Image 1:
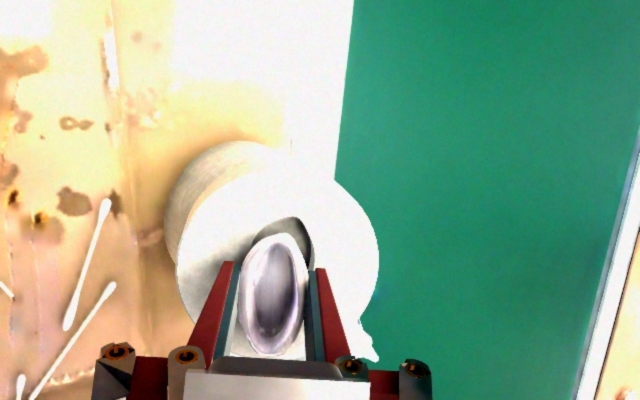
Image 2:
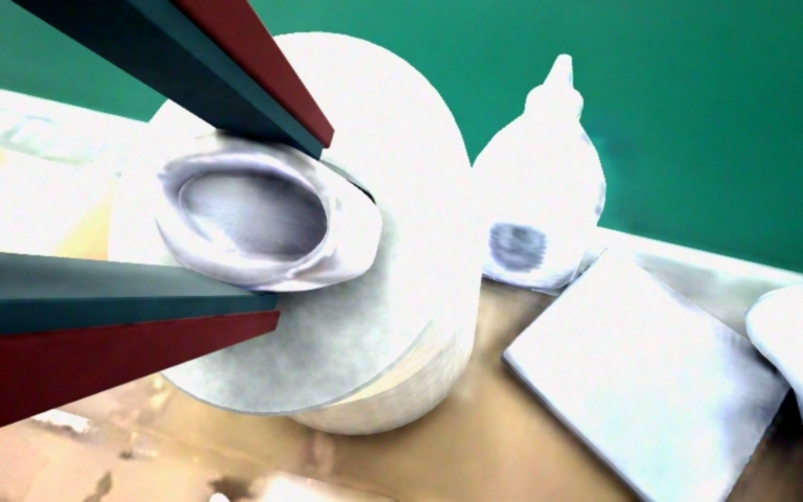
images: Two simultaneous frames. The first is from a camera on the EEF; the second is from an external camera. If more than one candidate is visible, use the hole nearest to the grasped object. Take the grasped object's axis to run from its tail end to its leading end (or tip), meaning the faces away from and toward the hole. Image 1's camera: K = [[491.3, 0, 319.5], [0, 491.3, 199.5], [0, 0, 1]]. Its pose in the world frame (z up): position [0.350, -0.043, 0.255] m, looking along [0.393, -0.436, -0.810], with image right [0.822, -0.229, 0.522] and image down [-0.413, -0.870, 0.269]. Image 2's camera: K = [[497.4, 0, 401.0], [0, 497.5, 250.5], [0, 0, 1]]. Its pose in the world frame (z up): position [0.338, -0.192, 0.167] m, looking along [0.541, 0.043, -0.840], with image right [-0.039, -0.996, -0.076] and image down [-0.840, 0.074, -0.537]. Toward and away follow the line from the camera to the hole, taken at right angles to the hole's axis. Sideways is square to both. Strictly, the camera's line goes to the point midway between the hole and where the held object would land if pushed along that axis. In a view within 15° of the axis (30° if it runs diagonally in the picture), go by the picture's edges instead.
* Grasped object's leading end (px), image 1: [273, 285]
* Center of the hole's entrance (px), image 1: [280, 269]
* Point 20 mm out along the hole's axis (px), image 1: [285, 287]
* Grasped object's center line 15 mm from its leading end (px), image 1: [272, 296]
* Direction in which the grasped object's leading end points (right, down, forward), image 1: [-0.08, -0.11, 0.99]
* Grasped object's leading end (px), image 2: [280, 222]
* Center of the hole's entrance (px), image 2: [272, 208]
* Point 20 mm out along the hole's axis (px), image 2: [220, 177]
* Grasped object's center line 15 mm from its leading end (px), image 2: [232, 207]
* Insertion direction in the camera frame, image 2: [0.24, 0.21, 0.95]
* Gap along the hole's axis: 5 mm
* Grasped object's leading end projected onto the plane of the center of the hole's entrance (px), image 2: [290, 228]
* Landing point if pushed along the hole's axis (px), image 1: [272, 281]

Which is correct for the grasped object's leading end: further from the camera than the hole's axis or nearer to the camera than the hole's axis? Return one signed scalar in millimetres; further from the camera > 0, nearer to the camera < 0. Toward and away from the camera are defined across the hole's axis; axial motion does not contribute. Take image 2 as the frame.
-6

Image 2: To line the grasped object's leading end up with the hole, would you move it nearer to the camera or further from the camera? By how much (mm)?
Further, 6 mm

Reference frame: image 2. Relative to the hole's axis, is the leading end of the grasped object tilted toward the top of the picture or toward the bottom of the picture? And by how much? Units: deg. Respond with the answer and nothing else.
Up, 7°

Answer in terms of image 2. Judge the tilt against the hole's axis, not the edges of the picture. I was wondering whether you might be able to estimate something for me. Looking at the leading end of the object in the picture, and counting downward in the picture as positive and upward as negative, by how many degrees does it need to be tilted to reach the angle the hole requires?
+7°

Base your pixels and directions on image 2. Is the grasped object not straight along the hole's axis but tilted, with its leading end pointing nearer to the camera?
Yes

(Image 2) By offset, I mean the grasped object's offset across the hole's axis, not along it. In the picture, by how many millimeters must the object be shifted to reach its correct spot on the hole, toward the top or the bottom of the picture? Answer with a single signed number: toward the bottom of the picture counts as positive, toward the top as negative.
-2 mm
